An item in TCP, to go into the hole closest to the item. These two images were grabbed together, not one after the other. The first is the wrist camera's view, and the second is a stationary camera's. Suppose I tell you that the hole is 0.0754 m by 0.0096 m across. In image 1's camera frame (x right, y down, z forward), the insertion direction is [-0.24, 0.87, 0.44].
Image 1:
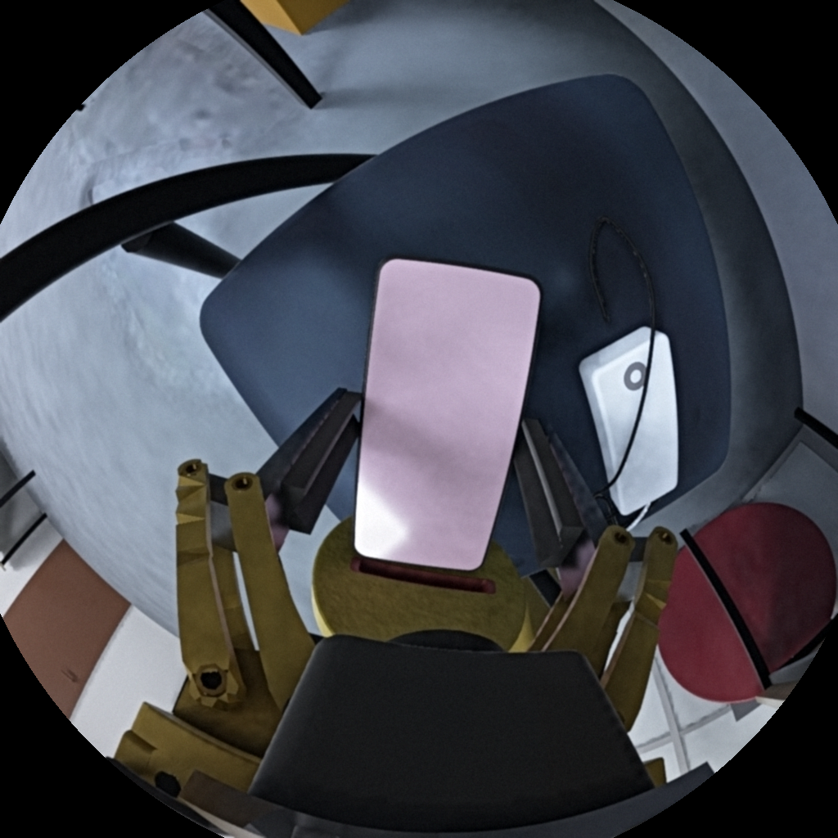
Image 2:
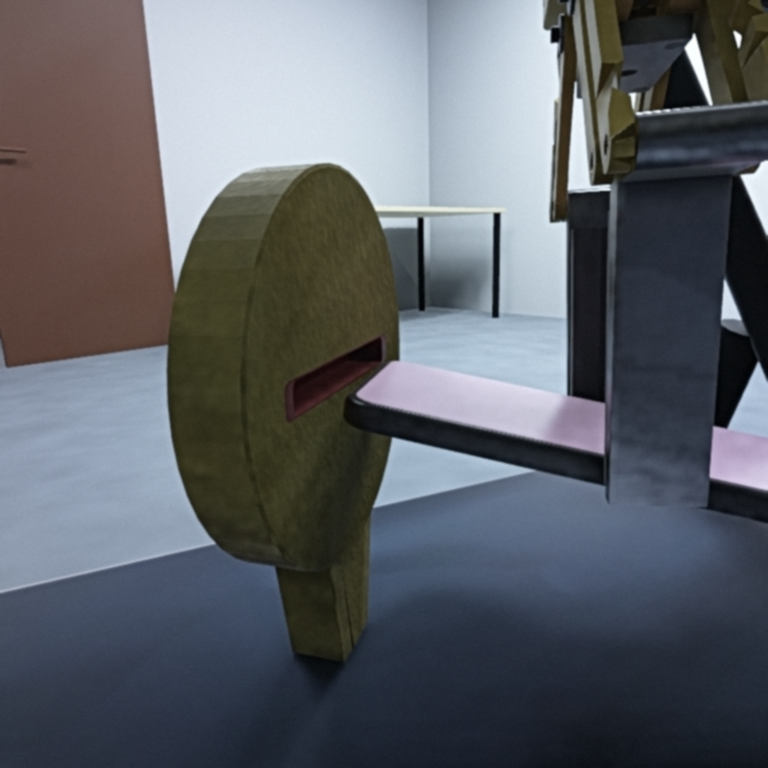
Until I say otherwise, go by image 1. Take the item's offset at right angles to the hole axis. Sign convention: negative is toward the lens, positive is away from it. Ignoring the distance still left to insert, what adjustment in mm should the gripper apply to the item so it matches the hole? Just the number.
-4.6
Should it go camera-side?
Yes.
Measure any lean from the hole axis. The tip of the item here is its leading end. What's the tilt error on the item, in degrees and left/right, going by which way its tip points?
10° right
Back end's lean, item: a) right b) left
b
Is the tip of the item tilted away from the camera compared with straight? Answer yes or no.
no
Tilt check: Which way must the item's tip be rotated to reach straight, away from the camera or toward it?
The tip must be rotated 9° away from the camera.
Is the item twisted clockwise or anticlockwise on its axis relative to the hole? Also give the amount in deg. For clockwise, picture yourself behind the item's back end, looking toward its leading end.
Clockwise, 3°
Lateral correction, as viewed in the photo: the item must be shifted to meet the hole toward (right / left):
Right
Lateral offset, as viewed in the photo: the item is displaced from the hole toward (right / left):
Left
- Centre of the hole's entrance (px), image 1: (425, 578)
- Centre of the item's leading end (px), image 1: (417, 562)
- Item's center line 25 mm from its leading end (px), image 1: (423, 527)
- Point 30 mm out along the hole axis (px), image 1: (441, 545)
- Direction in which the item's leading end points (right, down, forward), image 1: [-0.13, 0.96, 0.26]
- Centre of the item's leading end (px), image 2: (365, 385)
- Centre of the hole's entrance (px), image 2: (345, 369)
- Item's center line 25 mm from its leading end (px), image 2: (439, 401)
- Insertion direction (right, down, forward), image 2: [-0.95, -0.04, 0.30]
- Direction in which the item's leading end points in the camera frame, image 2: [-0.97, -0.21, 0.14]
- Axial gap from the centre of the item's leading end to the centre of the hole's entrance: 4.1 mm
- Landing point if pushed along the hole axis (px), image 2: (353, 385)
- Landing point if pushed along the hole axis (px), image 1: (415, 567)
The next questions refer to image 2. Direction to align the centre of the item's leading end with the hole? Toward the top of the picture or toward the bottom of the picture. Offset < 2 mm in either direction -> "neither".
Up
